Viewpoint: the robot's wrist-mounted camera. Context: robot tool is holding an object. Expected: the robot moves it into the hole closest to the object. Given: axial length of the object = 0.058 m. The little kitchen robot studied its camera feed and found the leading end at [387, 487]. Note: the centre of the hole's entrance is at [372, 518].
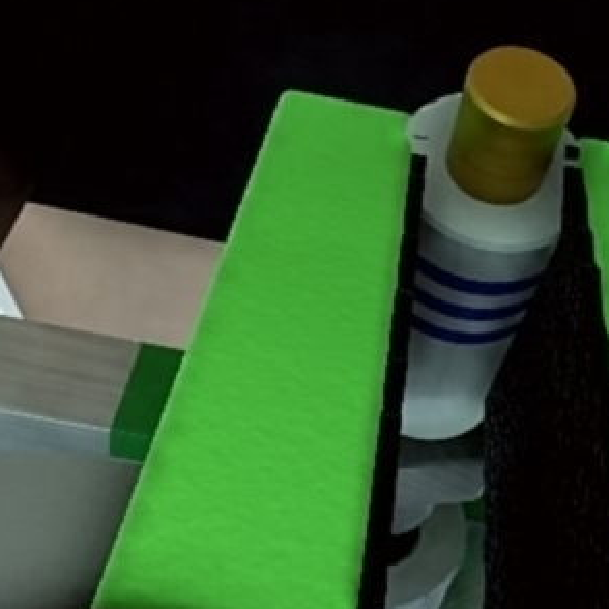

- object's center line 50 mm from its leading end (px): [492, 175]
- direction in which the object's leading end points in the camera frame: [-0.19, 0.55, 0.82]
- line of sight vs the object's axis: 23 degrees
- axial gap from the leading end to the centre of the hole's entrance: 5.6 mm
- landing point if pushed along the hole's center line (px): [376, 517]
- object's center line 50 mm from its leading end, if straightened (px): [529, 65]

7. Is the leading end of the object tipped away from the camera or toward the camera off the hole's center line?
away

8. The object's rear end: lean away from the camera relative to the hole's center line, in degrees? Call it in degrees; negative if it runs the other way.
-13

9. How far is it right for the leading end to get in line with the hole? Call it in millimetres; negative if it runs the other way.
-0.4
